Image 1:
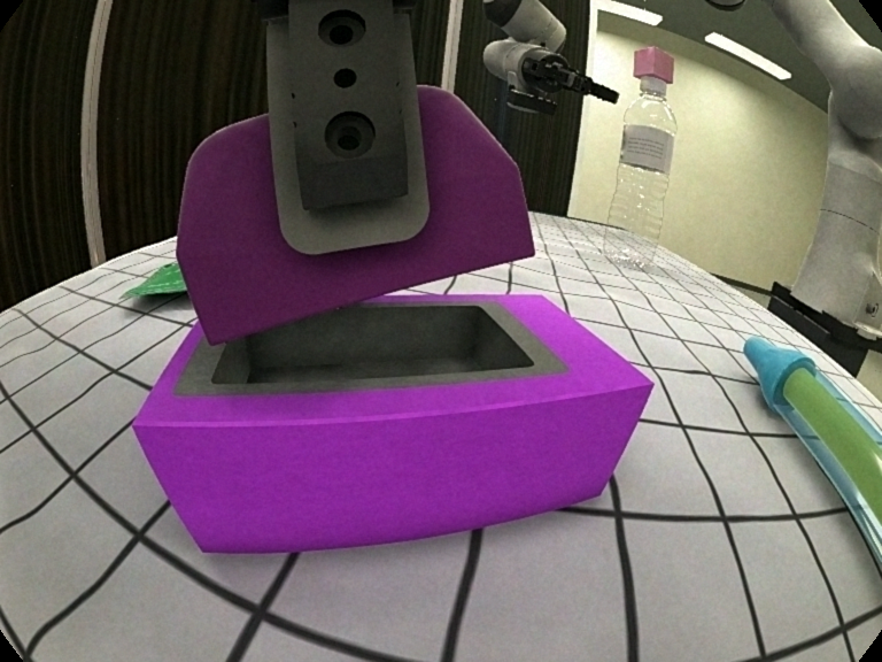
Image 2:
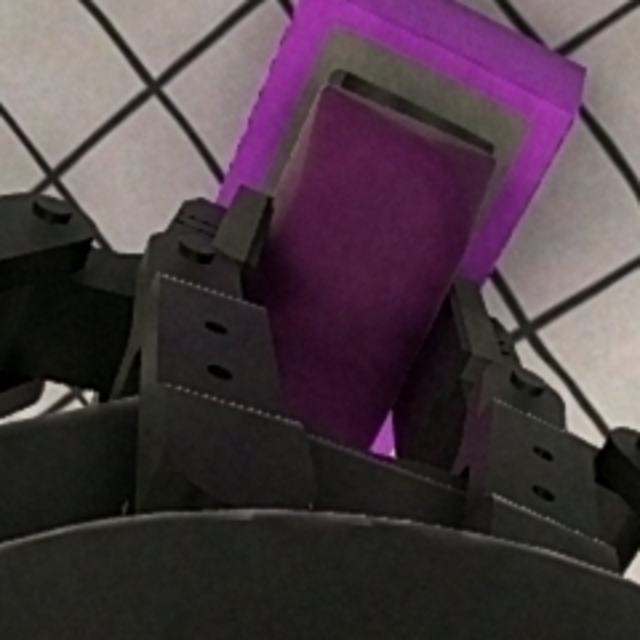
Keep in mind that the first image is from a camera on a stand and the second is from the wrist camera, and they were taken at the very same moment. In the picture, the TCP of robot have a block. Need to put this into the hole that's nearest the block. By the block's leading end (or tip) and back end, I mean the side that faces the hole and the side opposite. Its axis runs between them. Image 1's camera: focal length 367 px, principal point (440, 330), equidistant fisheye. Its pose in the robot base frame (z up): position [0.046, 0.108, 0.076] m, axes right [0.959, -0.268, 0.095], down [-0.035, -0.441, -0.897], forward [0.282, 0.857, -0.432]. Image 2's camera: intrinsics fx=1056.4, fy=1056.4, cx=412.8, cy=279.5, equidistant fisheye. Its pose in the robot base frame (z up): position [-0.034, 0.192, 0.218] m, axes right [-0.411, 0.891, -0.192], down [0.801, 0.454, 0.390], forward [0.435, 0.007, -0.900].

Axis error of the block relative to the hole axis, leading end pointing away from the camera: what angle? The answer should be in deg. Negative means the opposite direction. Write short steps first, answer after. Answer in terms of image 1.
If it were straight, the block would be seen about 71° from end-on
It's seen about 81° from end-on
Its back end leans 81 - 71 = 10° away from the camera, so its leading end points toward the camera
Final answer: -10

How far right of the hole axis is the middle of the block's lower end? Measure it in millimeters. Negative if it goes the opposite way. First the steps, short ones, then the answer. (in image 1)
Leading end at (367, 285), hole at (371, 336)
Gap along the axis ≈ 11.9 mm
Pushed straight in, it lands at (367, 336)
Its miss has a component of 4.2 px left
Scale that way ≈ 4.53 px/mm
Offset = 4.2 / 4.53 = 0.9 mm
Final answer: -0.9

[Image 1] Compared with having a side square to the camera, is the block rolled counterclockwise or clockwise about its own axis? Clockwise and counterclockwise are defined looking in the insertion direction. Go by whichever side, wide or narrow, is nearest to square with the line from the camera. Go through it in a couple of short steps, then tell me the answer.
Across its leading end, its midline runs from (229, 327) to (504, 250)
Square to the camera, that would run from (230, 325) to (506, 250)
So it's rolled about 2° counterclockwise
Final answer: Counterclockwise

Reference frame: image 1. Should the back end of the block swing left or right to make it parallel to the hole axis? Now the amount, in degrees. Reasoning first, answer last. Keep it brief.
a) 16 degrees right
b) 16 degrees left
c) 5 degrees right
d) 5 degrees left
Leading end at (367, 285)
10 mm back along its center line: (356, 238)
If it were straight, that would be at (369, 237)
The difference has a component of 13.6 px left
At about 4.97 px/mm, that's 13.6 / 4.97 = 2.7 mm
Its back end leans asin(2.7 / 10) = 16° that way, so its leading end points right
Final answer: a

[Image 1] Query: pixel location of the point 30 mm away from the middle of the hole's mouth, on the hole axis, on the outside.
(376, 196)

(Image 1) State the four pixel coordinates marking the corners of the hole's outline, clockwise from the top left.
(242, 311), (481, 305), (537, 366), (207, 384)

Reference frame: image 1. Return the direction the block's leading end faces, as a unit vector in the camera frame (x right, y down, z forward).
[0.21, 0.92, 0.32]

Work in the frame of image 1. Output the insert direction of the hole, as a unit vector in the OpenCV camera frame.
[-0.09, 0.90, 0.43]

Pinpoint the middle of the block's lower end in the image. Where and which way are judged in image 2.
(333, 273)

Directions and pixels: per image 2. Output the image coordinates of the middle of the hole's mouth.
(347, 253)

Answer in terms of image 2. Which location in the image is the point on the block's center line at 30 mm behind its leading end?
(337, 322)

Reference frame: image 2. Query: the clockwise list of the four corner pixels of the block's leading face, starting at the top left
(323, 78), (484, 150), (344, 452), (190, 392)

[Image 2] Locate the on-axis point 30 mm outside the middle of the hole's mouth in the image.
(302, 320)

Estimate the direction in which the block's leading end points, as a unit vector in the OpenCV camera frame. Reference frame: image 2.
[-0.09, -0.25, 0.96]

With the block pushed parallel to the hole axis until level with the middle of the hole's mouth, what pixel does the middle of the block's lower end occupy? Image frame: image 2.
(350, 249)
